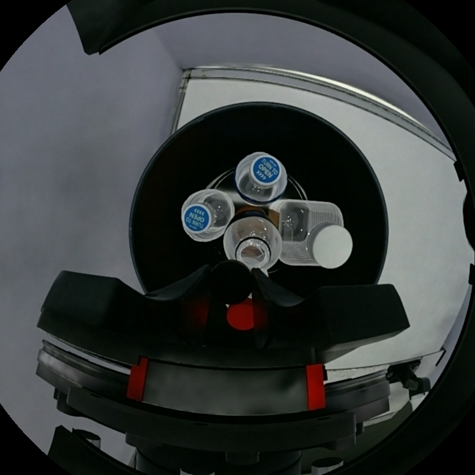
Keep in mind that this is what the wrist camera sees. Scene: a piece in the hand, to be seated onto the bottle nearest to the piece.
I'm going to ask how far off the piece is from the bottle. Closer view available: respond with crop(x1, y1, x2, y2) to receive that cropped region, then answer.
crop(200, 200, 320, 320)
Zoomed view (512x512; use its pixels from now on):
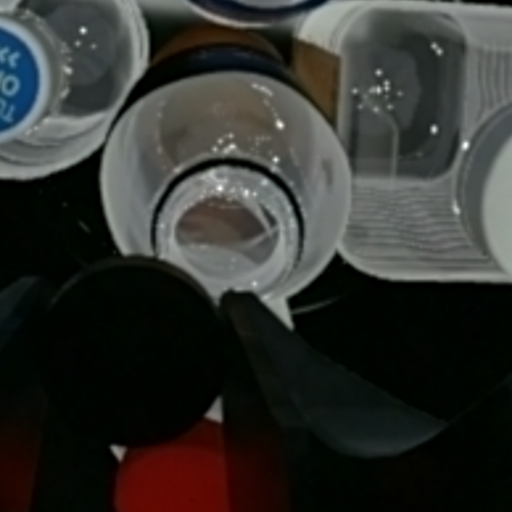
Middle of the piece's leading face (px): (133, 343)
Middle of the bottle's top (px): (227, 251)
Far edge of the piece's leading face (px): (123, 427)
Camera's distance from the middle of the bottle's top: 15.8 cm
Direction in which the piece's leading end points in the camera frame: [0.00, -0.04, 1.00]
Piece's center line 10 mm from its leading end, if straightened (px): (127, 367)
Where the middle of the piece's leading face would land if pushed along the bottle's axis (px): (145, 300)
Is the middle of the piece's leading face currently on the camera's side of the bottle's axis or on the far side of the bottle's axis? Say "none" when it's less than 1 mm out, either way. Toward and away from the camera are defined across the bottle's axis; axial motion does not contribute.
Far side
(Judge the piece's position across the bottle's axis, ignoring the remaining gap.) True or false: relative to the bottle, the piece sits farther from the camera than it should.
True
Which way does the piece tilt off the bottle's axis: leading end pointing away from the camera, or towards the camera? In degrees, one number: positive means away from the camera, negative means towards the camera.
8.6
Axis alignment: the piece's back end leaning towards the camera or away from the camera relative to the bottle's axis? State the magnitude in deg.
8.6° towards
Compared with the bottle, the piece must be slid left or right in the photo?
Right
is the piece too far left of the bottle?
yes
